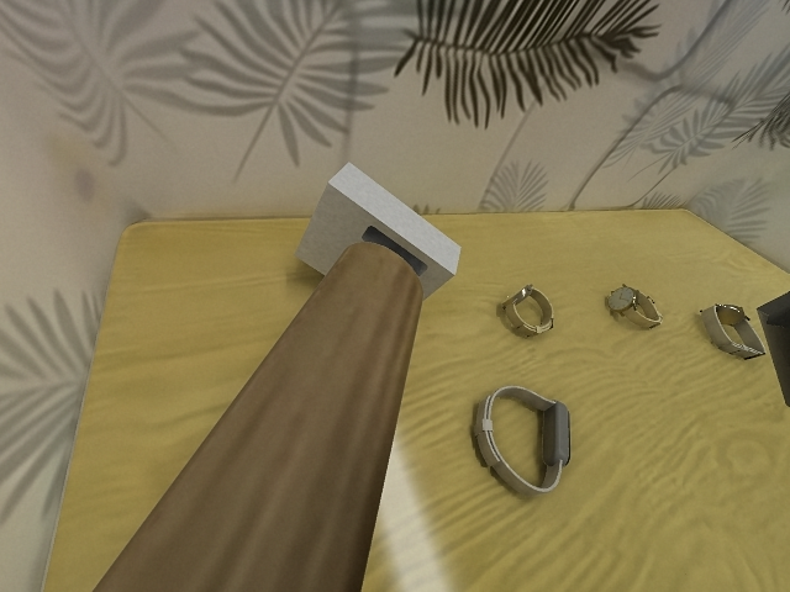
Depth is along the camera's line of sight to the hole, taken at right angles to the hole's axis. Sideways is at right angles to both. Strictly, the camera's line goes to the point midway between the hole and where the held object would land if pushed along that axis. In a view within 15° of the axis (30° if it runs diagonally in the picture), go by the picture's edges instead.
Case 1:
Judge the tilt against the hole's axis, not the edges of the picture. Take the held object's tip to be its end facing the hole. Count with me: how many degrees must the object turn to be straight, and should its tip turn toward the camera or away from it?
9 degrees, toward the camera.
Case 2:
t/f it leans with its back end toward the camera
true
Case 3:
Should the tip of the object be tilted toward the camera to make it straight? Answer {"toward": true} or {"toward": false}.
{"toward": true}
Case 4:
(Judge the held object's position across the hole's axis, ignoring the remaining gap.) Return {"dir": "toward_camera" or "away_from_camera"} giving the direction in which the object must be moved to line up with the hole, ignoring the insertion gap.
{"dir": "away_from_camera"}
